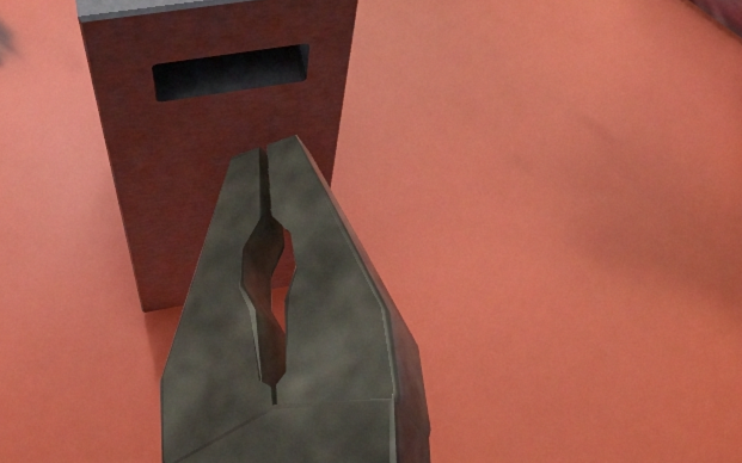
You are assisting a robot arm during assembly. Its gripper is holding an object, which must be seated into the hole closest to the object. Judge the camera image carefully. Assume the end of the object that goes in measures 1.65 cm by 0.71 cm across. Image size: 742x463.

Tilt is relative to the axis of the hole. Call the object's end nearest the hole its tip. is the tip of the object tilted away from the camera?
yes

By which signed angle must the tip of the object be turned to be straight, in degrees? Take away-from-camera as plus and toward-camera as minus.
-11°

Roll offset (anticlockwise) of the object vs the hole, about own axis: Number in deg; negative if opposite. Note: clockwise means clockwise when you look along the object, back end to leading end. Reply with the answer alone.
24

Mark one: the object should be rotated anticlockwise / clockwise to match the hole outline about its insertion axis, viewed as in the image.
clockwise

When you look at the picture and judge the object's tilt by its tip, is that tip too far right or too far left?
The tip is too far right.

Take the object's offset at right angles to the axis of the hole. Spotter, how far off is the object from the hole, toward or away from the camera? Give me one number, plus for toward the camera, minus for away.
+1.6 mm

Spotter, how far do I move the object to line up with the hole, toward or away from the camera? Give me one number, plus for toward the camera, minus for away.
-1.6 mm

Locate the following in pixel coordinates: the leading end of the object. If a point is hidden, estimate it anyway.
[271, 154]

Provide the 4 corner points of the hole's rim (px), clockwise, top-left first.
[151, 64], [309, 42], [306, 80], [156, 102]

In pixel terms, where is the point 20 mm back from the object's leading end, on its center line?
[284, 305]

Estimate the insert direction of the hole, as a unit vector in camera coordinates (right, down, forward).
[-0.24, -0.86, 0.45]

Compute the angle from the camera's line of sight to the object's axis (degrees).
53

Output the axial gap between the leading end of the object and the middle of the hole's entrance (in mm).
12.5

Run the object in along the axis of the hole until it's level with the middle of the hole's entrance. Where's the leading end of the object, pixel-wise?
[252, 62]

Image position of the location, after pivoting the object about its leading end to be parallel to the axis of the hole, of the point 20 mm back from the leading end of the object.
[303, 317]
